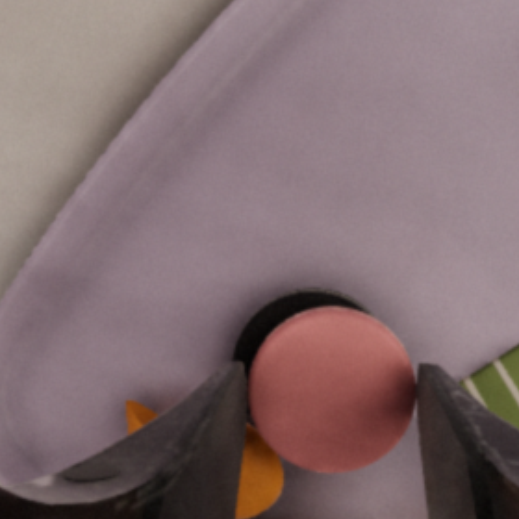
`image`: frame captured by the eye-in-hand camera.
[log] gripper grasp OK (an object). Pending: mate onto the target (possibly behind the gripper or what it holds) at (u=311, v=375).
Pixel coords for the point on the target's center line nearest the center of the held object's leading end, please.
[309, 381]
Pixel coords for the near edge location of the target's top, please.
[326, 295]
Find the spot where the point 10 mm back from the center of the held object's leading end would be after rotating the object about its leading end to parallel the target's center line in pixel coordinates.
[330, 397]
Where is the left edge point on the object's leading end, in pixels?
[253, 370]
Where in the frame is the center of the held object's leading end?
[332, 385]
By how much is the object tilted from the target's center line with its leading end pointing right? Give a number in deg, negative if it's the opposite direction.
-1
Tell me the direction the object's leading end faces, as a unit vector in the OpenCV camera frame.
[0.03, -0.20, 0.98]
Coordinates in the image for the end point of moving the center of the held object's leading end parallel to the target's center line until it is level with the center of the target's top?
[333, 379]
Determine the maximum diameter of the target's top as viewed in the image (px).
163
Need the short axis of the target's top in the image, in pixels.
152
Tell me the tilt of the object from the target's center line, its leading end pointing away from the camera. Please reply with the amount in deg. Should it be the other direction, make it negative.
4
